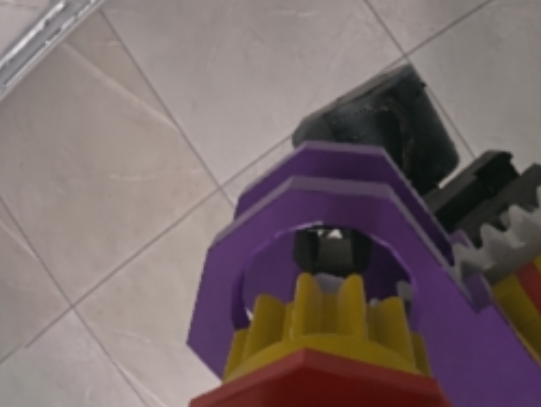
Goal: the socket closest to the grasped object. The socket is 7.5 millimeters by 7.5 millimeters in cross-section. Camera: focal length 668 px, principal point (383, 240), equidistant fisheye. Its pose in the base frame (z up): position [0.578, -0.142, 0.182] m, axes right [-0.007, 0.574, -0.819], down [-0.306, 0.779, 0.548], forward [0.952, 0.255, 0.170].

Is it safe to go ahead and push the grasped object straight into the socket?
Not yet. Turn the grasped object 23° counterclockwise, as seen from its tail end. Then push it straight in.
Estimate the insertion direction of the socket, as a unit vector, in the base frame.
[1.00, -0.04, 0.00]
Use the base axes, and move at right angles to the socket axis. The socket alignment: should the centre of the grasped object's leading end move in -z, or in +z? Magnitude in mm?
0.0 mm
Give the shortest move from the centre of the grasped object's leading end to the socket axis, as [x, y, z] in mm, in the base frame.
[0.0, -0.5, 0.0]
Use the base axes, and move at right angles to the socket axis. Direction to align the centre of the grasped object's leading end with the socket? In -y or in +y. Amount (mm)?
-y, 0.5 mm
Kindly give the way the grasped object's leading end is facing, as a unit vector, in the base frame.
[1.00, -0.09, 0.01]
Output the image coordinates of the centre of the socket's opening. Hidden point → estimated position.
(332, 249)
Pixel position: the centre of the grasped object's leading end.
(330, 287)
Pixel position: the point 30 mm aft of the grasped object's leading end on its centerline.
(328, 386)
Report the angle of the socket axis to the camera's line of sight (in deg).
21°
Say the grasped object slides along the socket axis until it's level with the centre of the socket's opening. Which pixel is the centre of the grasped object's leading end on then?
(333, 251)
